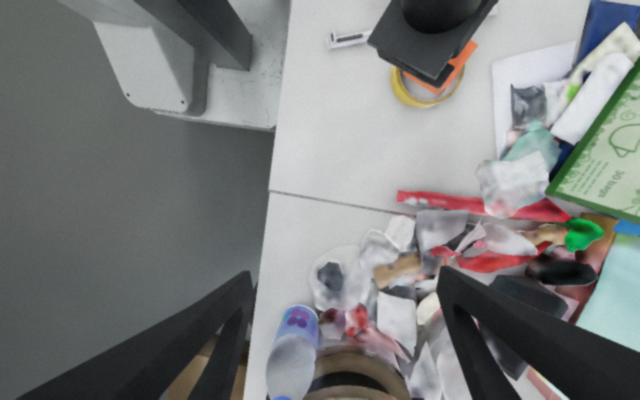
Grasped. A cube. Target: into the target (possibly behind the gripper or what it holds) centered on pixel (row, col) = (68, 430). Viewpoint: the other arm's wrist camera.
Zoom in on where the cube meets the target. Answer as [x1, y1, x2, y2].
[380, 0, 520, 140]
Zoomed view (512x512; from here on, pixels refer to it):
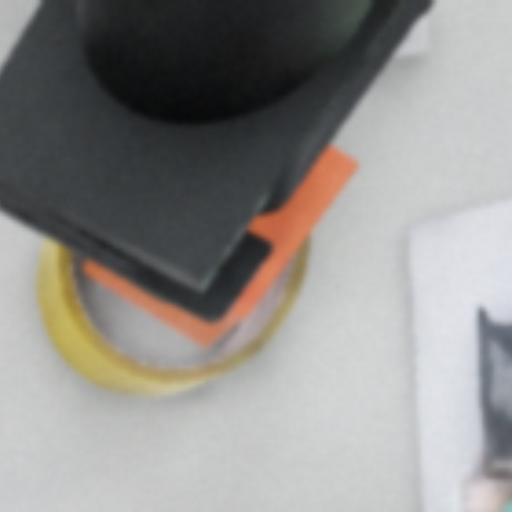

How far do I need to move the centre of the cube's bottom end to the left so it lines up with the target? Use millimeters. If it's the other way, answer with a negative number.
-1.3

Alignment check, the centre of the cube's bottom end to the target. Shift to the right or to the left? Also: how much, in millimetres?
Right, 1.3 mm

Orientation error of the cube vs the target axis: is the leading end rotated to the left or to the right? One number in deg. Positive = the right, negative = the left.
8

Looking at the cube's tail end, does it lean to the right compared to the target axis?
No
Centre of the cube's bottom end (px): x=189, y=246
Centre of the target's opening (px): x=185, y=249
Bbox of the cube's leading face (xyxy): [81, 136, 301, 352]
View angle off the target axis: 25 degrees
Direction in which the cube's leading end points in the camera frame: [0.18, -0.18, 0.97]
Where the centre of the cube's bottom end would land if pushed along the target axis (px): x=181, y=252
